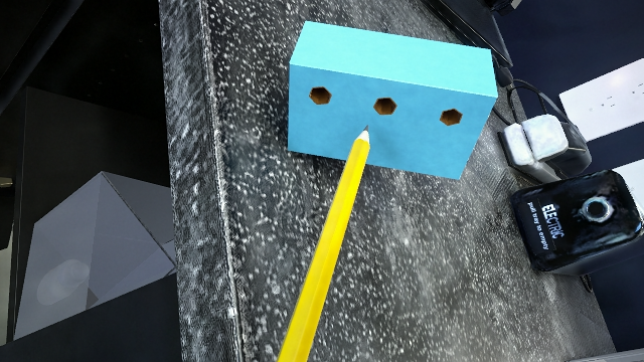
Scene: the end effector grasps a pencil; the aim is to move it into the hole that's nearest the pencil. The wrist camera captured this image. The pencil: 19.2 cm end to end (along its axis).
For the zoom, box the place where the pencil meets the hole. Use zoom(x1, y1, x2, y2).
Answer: zoom(300, 50, 430, 180)
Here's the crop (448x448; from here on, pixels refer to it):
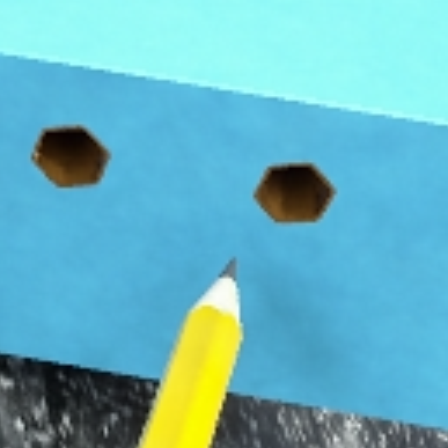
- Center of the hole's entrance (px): (294, 193)
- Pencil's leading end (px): (233, 260)
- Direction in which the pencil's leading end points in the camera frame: [0.25, -0.63, 0.74]
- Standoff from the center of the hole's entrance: 7 mm
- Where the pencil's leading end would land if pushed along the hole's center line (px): (239, 225)

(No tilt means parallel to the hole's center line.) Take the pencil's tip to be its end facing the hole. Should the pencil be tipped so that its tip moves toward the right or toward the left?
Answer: Its tip should move toward the left.

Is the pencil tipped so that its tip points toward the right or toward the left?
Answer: Its tip points toward the right.

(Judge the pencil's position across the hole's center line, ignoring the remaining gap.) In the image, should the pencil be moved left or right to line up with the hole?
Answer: Right

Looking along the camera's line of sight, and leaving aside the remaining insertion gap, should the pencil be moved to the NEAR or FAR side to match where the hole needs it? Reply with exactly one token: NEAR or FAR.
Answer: NEAR

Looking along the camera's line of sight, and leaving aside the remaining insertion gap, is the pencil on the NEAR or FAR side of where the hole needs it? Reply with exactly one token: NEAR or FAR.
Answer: FAR

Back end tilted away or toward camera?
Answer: toward

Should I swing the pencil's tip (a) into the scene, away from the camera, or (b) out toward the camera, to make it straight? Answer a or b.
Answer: b
